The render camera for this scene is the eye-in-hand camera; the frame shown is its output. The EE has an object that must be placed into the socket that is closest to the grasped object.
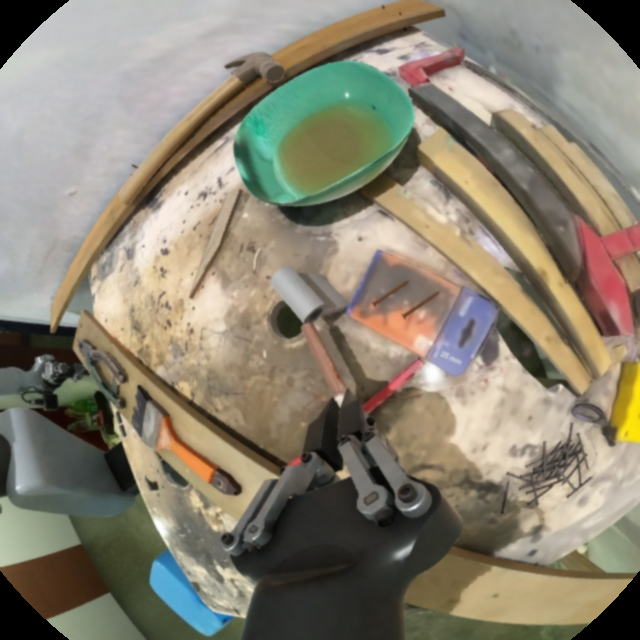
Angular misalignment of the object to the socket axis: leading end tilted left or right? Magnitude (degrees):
right, 13 degrees
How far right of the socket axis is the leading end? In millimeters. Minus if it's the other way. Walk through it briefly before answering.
Leading end at (306, 324), socket at (315, 314)
Gap along the axis ≈ 2.0 mm
Pushed straight in, it lands at (304, 322)
Its miss has a component of 13.4 px left
Scale that way ≈ 1.38 px/mm
Offset = 13.4 / 1.38 = 9.7 mm
Final answer: -9.7
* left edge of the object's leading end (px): (300, 328)
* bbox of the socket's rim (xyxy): [308, 308, 322, 320]
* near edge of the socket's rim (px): (313, 312)
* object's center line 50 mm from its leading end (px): (338, 387)
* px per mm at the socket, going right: 1.4
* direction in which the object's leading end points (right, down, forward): [-0.44, -0.84, 0.33]
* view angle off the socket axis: 70 degrees
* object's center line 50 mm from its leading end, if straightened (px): (351, 378)
